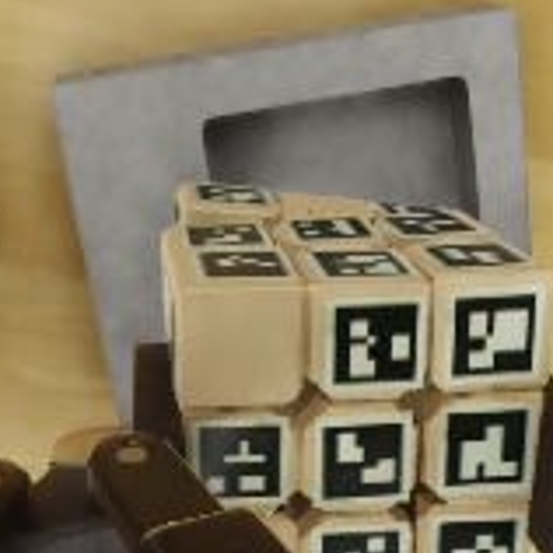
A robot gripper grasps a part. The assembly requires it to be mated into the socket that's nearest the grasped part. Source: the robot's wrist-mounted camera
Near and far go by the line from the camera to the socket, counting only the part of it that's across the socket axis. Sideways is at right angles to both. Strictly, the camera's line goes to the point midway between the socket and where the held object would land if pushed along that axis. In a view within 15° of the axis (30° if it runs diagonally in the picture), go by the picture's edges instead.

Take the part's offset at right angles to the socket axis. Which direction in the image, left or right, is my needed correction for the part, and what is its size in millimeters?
Right, 20 mm

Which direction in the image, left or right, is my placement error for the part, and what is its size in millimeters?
Left, 20 mm

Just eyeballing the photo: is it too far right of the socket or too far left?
It's too far left.

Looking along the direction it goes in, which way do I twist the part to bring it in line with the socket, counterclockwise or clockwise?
Twist it 15° counterclockwise.

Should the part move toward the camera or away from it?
toward

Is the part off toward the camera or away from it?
away

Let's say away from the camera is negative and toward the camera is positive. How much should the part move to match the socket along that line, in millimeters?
+5 mm
